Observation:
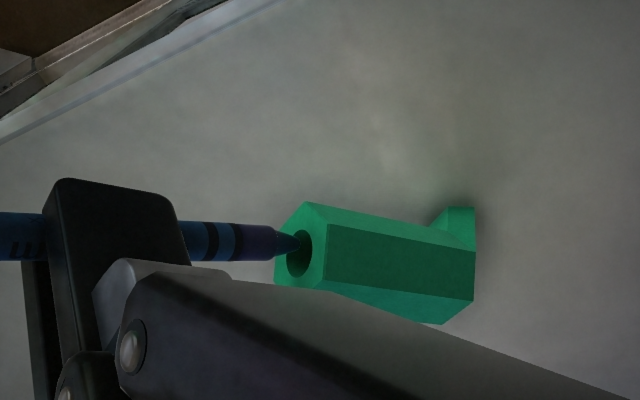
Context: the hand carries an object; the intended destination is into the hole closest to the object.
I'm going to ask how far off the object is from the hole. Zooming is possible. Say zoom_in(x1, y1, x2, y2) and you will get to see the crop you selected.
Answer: zoom_in(200, 150, 360, 310)
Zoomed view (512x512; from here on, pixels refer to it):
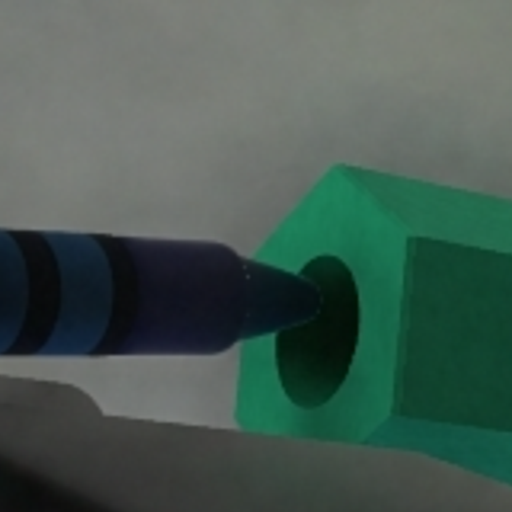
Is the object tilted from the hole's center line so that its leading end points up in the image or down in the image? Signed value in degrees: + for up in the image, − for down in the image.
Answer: 6
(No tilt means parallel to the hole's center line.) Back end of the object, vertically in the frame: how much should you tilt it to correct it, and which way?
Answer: 6°, up
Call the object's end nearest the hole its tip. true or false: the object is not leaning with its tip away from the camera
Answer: false
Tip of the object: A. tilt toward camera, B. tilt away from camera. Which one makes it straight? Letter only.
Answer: A
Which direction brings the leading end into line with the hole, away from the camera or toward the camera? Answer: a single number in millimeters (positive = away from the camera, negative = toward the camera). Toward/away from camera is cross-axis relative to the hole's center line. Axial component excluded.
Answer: 0.1
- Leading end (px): [314, 300]
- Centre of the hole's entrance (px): [316, 331]
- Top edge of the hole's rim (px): [329, 254]
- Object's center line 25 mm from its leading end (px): [16, 292]
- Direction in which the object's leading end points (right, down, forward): [0.73, 0.06, 0.69]
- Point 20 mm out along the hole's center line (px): [59, 289]
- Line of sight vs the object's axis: 48 degrees
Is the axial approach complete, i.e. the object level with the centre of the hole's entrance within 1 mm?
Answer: Yes
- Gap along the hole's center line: 0.7 mm
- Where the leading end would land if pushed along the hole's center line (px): [322, 302]
